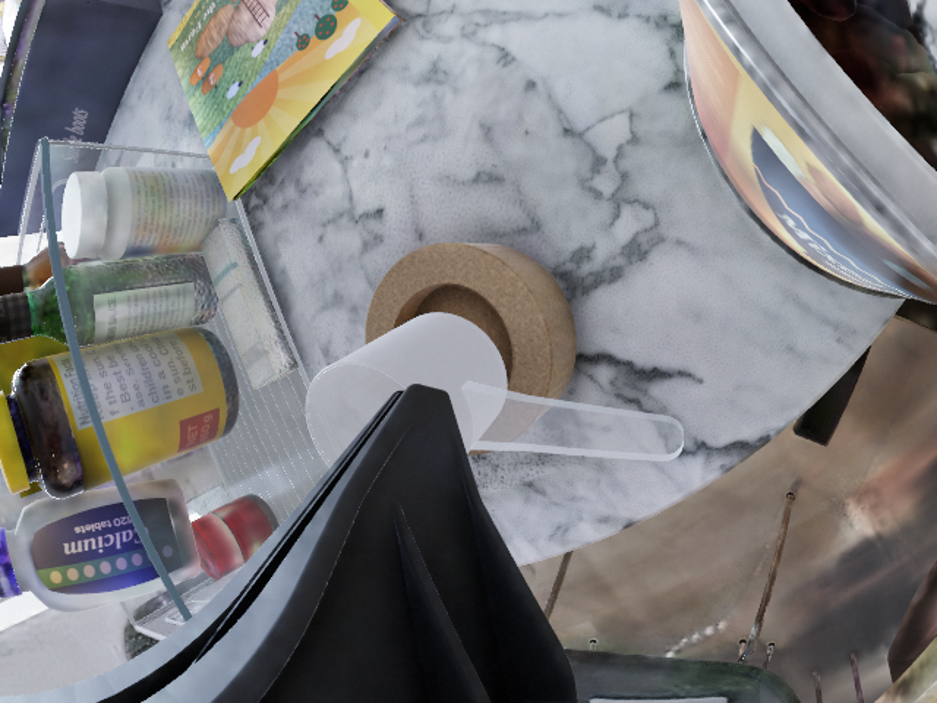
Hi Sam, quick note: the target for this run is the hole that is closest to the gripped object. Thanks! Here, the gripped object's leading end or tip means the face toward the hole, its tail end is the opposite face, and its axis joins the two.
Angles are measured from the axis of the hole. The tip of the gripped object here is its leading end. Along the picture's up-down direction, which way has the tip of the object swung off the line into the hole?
Upward

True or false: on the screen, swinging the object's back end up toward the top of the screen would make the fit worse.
False

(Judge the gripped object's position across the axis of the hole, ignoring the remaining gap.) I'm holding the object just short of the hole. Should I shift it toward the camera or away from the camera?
I should shift it away from the camera.

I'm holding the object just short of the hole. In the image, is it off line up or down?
down

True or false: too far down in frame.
True
